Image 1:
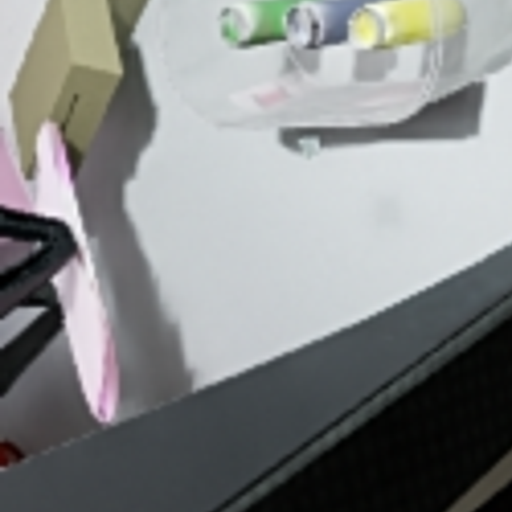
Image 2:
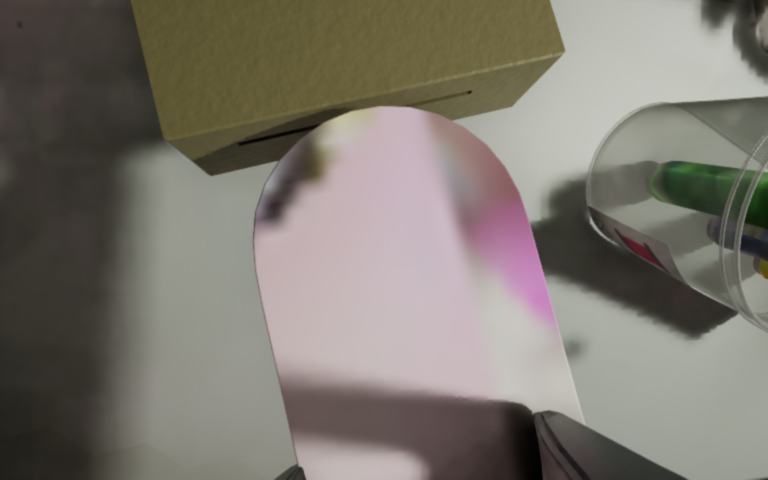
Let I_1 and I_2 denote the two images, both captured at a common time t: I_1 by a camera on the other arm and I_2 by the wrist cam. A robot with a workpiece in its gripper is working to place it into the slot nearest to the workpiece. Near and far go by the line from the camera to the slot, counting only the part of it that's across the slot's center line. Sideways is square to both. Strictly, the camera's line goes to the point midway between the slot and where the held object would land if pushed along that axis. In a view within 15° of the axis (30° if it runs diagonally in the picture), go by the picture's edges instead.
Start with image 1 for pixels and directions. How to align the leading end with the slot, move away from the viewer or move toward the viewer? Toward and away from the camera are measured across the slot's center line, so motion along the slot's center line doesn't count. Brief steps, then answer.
Image 1: leading end at (40, 134), slot at (61, 131)
Image 2: leading end at (357, 110), slot at (358, 117)
Let g be the gap along the axis, d the offset away from image 1's camera, and s the offset to the right in image 1
s ≈ -10.5 mm
In image 1 it looks -0.3 mm out along the axis: 0.77 g + 0.64 d + 0.01 s = -0.3
In image 2 it looks 0.2 mm across the axis (right is positive): -0.95 d + 0.32 s = 0.2
Solving: g = 2.9 mm, d = -3.7 mm
Answer: away
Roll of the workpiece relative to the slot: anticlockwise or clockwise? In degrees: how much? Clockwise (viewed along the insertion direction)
anticlockwise, 5°
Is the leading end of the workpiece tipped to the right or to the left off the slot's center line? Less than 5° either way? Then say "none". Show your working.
Leading end at (40, 134)
50 mm back along its center line: (61, 234)
If it were straight, that would be at (62, 232)
The difference has a component of 0.6 px to the left
At about 2.17 px/mm, that's 0.6 / 2.17 = 0.3 mm
Its back end leans asin(0.3 / 50) = 0° that way
Answer: none
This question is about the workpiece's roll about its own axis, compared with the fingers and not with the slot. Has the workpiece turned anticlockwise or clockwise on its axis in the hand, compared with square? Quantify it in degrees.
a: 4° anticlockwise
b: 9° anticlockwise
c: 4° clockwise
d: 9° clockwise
d
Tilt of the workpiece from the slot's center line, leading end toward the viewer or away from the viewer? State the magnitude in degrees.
toward, 1°
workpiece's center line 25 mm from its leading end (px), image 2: (392, 246)
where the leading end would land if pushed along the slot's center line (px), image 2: (353, 95)
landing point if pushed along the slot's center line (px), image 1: (39, 129)
